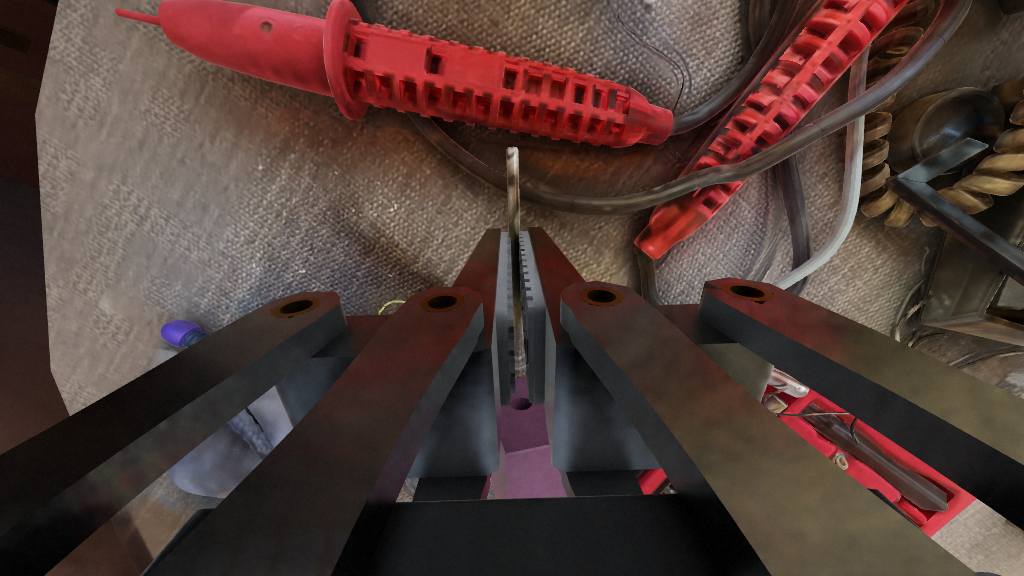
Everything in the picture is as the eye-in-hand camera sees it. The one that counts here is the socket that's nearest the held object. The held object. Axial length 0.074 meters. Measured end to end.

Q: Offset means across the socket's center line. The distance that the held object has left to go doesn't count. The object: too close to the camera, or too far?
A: Too close
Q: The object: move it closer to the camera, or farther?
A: Farther
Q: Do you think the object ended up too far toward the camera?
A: Yes
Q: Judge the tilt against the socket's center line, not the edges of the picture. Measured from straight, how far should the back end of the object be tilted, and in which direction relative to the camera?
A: 2°, away from the camera
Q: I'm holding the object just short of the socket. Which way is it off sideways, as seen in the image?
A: Left.
